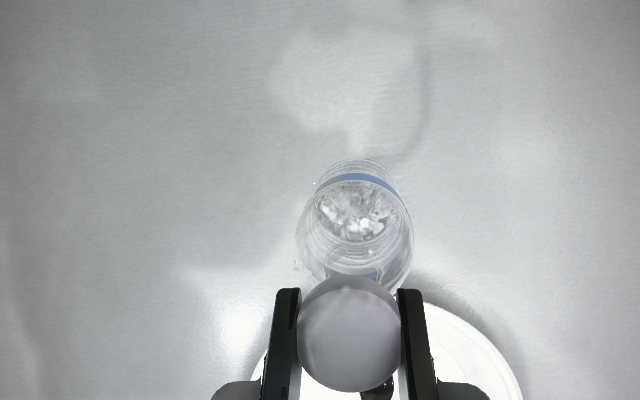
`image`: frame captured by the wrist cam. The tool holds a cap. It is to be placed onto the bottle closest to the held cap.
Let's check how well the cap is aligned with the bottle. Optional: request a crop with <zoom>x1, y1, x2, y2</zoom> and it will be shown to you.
<zoom>220, 160, 460, 400</zoom>
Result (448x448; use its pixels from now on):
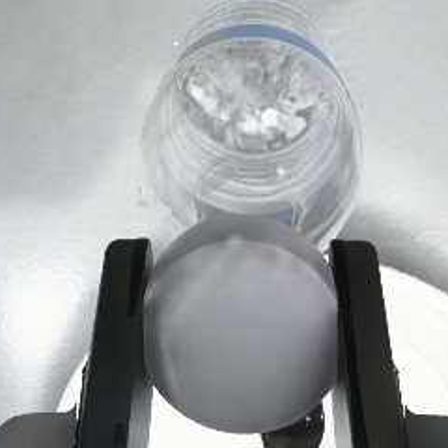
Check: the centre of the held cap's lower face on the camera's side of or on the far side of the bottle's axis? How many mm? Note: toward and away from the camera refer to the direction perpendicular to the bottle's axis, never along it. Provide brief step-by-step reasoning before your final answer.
Leading end at [242, 305], bottle at [247, 221]
Gap along the axis ≈ 57.3 mm
Pushed straight on, it lands at [247, 191]
Its miss has a component of 30.1 px towards the camera
Scale that way ≈ 4.46 px/mm
Offset = 30.1 / 4.46 = 6.7 mm
So: 6.7 mm to the camera's side
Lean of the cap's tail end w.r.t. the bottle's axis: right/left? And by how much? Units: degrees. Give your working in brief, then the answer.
Leading end at [242, 305]
10 mm back along its center line: [241, 334]
If it were straight, that would be at [240, 335]
The difference has a component of 0.4 px right
At about 7.08 px/mm, that's 0.4 / 7.08 = 0.1 mm
Its tail end leans asin(0.1 / 10) = 1° that way, so its leading end points left
So: 1° right
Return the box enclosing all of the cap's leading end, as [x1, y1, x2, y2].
[145, 211, 340, 395]
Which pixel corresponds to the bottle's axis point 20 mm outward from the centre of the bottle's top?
[246, 256]
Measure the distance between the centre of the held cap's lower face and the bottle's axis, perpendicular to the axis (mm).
6.8
